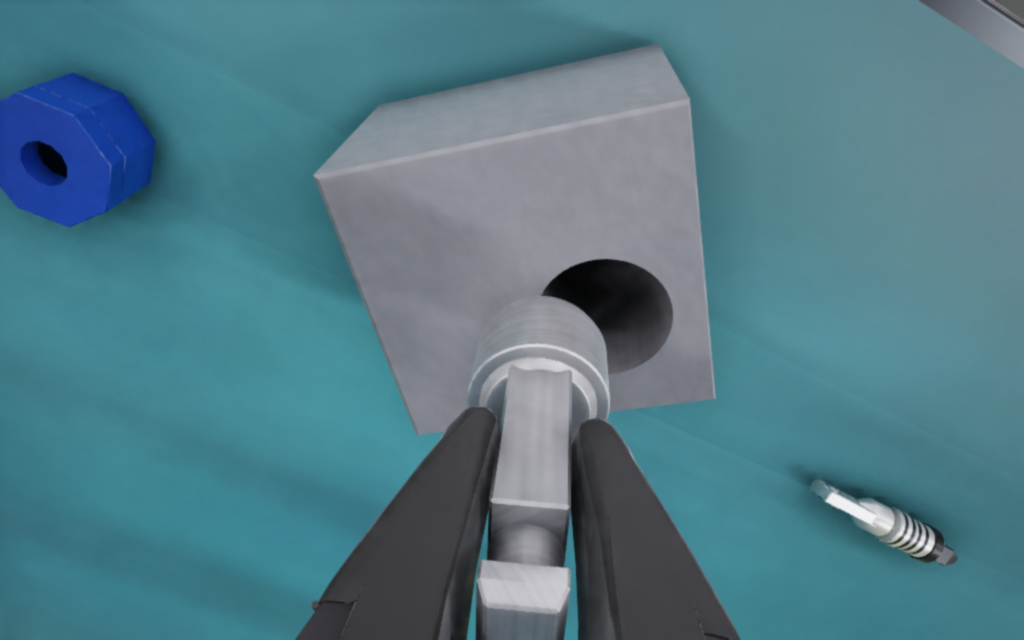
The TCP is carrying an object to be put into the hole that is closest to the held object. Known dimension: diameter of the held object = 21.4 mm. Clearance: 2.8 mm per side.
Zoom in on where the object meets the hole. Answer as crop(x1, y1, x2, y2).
crop(210, 10, 840, 640)
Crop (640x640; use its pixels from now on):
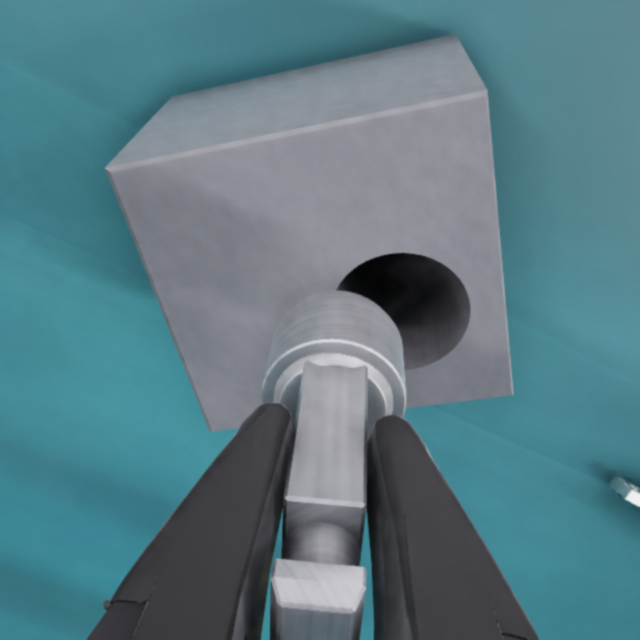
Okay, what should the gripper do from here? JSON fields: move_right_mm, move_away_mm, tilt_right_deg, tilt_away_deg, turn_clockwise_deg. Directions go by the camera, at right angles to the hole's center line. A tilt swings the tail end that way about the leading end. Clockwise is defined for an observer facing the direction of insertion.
{"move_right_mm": 11.1, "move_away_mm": 6.5, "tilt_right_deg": 0, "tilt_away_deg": 2, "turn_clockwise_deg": 0}
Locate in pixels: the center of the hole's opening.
(399, 314)
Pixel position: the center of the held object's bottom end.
(337, 341)
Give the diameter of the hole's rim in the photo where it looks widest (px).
140
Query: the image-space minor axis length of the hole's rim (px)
116
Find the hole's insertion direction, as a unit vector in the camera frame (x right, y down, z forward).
[0.08, -0.53, 0.84]
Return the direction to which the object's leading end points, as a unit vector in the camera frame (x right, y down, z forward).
[0.08, -0.50, 0.86]
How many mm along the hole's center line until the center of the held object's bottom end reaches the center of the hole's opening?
18.5 mm
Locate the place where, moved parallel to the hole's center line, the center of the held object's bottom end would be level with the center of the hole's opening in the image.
(341, 286)
